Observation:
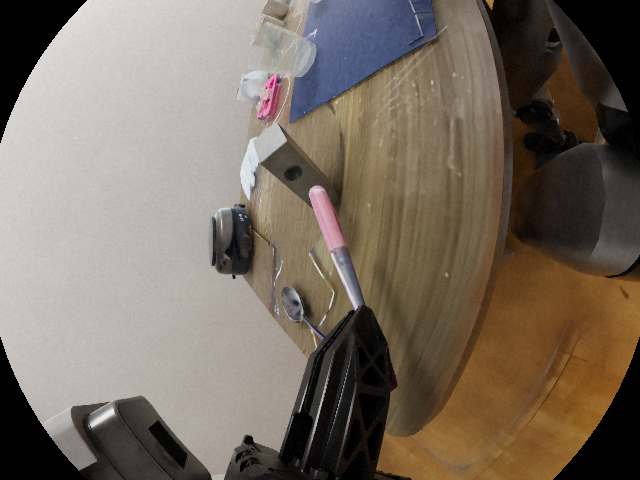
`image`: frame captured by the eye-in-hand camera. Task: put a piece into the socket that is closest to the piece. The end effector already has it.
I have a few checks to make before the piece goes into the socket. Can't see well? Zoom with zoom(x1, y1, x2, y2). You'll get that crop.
zoom(210, 130, 370, 290)
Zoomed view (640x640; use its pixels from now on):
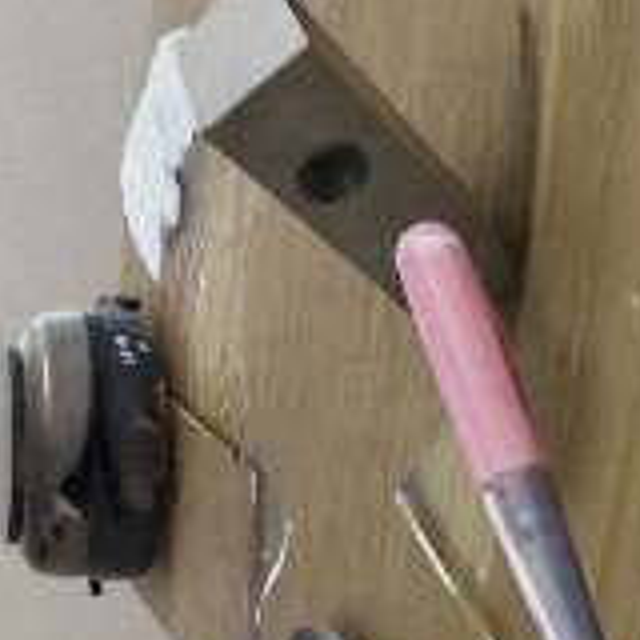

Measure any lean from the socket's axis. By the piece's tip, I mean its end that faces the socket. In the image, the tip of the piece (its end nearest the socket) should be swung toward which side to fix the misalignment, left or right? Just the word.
left

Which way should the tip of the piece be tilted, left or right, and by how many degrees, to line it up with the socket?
Left, 6 degrees

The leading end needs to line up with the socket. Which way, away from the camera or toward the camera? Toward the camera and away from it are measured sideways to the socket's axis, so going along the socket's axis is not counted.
away

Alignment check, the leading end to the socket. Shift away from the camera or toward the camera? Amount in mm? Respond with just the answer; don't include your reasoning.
away, 8 mm

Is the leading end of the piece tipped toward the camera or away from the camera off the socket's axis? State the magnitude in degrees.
toward, 8°

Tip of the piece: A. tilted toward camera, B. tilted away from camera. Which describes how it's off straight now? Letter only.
A

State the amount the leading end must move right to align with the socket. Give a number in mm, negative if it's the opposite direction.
-8

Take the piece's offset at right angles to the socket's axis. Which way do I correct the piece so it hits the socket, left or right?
left
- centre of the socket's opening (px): (333, 173)
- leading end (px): (421, 232)
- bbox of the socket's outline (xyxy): [296, 141, 369, 203]
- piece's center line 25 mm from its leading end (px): (471, 366)
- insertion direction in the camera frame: [-0.35, -0.76, 0.55]
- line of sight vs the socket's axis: 39°
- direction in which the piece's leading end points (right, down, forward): [-0.29, -0.85, 0.43]
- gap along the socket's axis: 33 mm
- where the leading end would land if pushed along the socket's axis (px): (358, 120)
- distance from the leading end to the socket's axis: 12 mm
